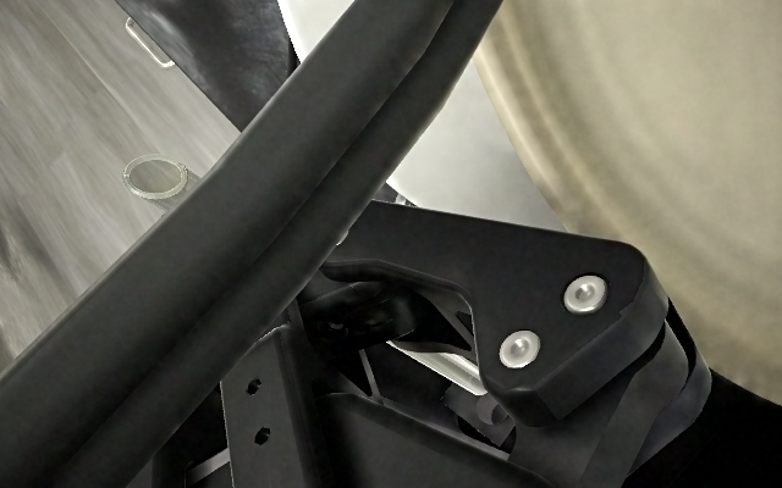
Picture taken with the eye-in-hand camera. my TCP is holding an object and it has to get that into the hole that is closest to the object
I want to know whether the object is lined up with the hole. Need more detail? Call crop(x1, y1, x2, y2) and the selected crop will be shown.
crop(420, 340, 550, 470)
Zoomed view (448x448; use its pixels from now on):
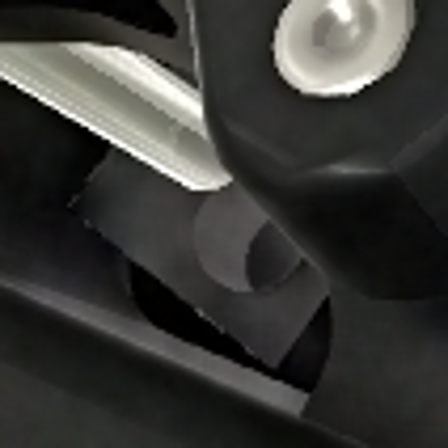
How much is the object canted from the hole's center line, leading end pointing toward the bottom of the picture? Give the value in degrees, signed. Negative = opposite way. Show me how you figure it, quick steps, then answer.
Leading end at (207, 148)
50 mm back along its center line: (54, 51)
If it were straight, that would be at (52, 44)
The difference has a component of 7.2 px toward the bottom of the picture
At about 9.43 px/mm, that's 7.2 / 9.43 = 0.8 mm
Its back end leans asin(0.8 / 50) = 1° that way, so its leading end points toward the top of the picture
Final answer: -1
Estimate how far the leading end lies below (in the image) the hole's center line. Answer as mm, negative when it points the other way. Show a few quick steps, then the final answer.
Leading end at (207, 148), hole at (250, 232)
Gap along the axis ≈ 7.6 mm
Pushed straight in, it lands at (227, 162)
Its miss has a component of 72.4 px toward the top of the picture
Scale that way ≈ 8.3 px/mm
Offset = 72.4 / 8.3 = 8.7 mm
Final answer: -8.7
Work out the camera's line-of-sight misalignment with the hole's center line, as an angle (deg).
21 degrees
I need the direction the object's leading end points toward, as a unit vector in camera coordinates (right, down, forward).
[0.41, 0.35, 0.84]
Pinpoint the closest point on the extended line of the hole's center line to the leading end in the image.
(231, 220)
